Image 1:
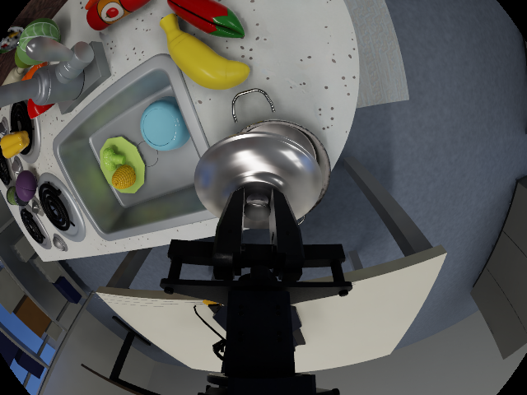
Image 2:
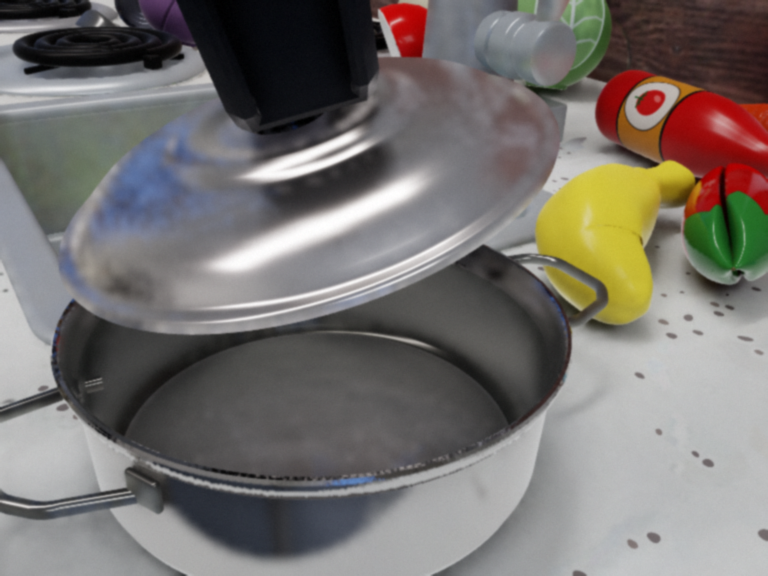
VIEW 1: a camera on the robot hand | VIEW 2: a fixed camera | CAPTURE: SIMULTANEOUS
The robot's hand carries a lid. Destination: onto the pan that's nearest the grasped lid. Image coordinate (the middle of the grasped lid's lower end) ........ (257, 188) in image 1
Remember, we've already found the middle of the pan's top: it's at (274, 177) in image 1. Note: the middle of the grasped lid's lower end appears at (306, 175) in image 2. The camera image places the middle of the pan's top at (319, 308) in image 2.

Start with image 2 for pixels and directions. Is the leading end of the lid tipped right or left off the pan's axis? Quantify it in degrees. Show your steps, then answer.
Leading end at (306, 175)
10 mm back along its center line: (291, 129)
If it were straight, that would be at (305, 126)
The difference has a component of 13.7 px left
At about 5.27 px/mm, that's 13.7 / 5.27 = 2.6 mm
Its back end leans asin(2.6 / 10) = 15° that way, so its leading end points right
Answer: 15° right

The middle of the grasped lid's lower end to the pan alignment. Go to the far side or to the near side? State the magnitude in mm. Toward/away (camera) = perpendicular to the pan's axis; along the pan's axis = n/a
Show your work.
Image 2: leading end at (306, 175), pan at (319, 308)
Image 1: leading end at (257, 188), pan at (274, 177)
Let g be the gap along the axis, d the offset away from image 2's camera, and s the offset to the right in image 2
s ≈ -2.0 mm
In image 2 it looks 26.2 mm out along the axis: 0.87 g + 0.49 d = 26.2
In image 1 it looks -12.6 mm across the axis (right is positive): -0.98 d + 0.19 s = -12.6
Solving: g = 23.1 mm, d = 12.5 mm
Answer: 12.5 mm to the near side

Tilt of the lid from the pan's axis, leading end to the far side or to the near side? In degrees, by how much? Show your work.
Leading end at (306, 175)
10 mm back along its center line: (291, 129)
If it were straight, that would be at (305, 126)
The difference has a component of 1.4 px to the near side
At about 1.49 px/mm, that's 1.4 / 1.49 = 0.9 mm
Its back end leans asin(0.9 / 10) = 5° that way, so its leading end points to the far side
Answer: 5° to the far side
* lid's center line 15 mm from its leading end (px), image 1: (257, 203)
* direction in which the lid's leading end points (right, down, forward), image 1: [0.00, -0.71, 0.71]
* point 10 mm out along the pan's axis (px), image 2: (318, 262)
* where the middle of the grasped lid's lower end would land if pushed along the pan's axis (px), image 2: (308, 279)
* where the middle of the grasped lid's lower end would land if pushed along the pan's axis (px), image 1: (259, 176)

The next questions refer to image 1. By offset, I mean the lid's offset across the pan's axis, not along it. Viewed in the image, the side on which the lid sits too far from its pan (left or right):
Left

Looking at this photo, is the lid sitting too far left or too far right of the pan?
It's sitting too far left.

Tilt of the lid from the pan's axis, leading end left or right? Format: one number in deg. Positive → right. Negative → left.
-4

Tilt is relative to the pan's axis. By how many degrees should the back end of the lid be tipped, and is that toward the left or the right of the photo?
4°, toward the left.
